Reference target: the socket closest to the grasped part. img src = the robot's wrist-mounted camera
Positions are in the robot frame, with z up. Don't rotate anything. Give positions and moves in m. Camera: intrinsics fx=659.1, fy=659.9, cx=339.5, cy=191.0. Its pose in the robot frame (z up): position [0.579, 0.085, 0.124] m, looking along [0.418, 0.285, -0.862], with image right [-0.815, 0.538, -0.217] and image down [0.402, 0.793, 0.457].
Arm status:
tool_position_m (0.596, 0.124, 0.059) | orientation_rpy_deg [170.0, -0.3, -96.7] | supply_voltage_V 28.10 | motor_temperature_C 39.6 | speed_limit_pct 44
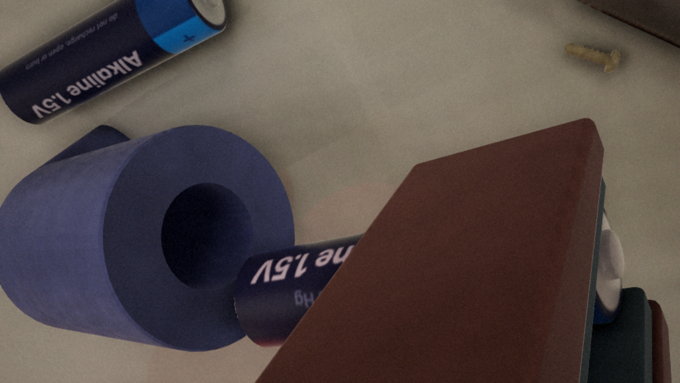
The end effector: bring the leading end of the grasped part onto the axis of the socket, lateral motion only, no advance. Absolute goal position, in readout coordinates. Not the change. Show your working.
Now at (0.596, 0.124, 0.059)
Move by (-0.002, -0.010, -0.002)
x: 0.596 - 0.002 = 0.594
y: 0.124 - 0.010 = 0.114
z: 0.059 - 0.002 = 0.057
Answer: (0.594, 0.114, 0.057)
